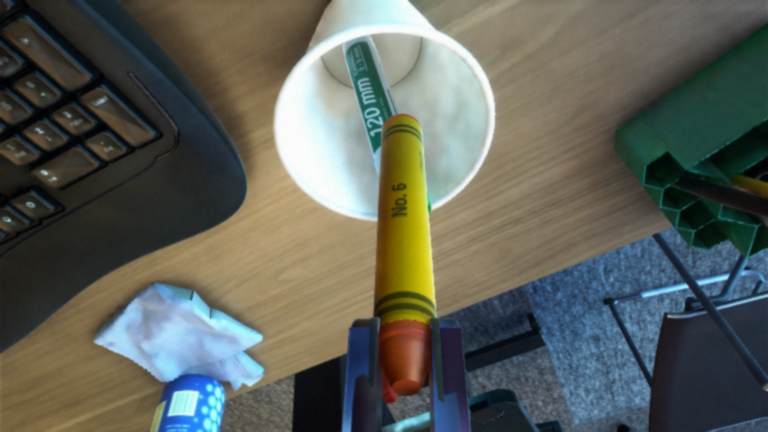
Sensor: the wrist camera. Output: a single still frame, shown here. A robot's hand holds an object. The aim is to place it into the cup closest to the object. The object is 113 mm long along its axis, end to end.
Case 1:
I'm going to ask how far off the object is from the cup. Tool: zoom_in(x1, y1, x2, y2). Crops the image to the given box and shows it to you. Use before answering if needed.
zoom_in(200, 0, 620, 420)
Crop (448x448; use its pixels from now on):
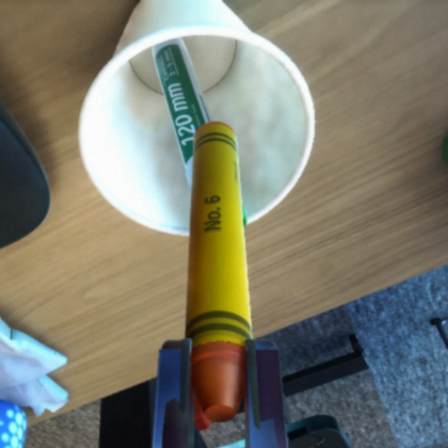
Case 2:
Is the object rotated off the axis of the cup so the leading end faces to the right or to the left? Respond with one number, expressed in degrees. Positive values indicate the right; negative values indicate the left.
5.4
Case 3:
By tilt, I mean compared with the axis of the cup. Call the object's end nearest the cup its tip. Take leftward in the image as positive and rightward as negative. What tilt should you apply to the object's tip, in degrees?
5.4°
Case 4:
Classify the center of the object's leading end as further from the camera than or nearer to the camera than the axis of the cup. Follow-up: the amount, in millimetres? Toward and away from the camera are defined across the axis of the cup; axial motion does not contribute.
nearer, 2.5 mm
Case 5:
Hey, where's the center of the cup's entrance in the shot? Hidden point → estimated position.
(199, 144)
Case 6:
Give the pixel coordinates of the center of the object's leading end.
(214, 139)
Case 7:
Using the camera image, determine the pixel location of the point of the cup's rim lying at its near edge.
(178, 37)
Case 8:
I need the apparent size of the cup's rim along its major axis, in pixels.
218 px
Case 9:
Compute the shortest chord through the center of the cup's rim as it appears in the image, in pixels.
192 px
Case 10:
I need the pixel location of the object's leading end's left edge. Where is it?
(193, 142)
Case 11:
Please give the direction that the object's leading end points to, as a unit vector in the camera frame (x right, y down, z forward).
[0.02, -0.63, 0.77]
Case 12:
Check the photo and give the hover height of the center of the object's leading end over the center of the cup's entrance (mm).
2.8 mm
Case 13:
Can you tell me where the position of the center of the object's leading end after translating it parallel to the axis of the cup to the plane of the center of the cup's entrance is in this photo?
(214, 136)
